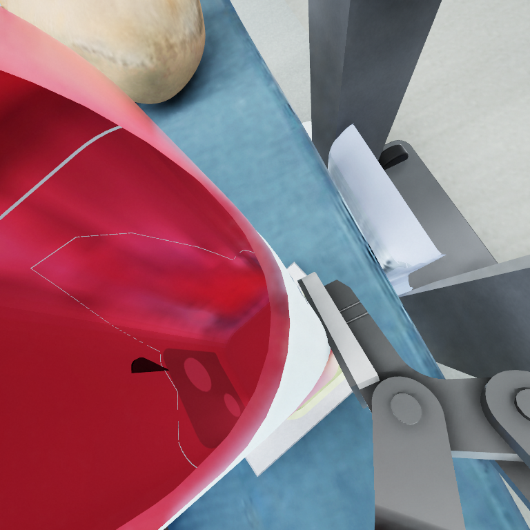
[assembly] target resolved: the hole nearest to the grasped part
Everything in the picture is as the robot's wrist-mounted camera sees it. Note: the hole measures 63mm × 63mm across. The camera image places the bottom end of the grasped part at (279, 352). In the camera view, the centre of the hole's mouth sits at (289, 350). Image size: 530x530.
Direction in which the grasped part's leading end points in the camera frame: [0.31, 0.37, 0.88]

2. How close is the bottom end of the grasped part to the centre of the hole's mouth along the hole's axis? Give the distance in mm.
Unclear from nearly end-on: about 1 to 19 mm. A side view would help.
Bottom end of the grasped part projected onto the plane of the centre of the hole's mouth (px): (281, 349)

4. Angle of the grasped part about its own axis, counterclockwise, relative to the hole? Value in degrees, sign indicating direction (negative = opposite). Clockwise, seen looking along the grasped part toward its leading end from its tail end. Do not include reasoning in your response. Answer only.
0

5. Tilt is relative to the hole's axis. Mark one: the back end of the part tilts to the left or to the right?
left

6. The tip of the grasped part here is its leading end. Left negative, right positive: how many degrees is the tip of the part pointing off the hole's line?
6°

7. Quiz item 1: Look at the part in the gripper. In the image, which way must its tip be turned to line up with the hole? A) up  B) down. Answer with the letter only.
A

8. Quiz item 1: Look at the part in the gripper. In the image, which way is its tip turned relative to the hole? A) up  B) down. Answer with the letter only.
B
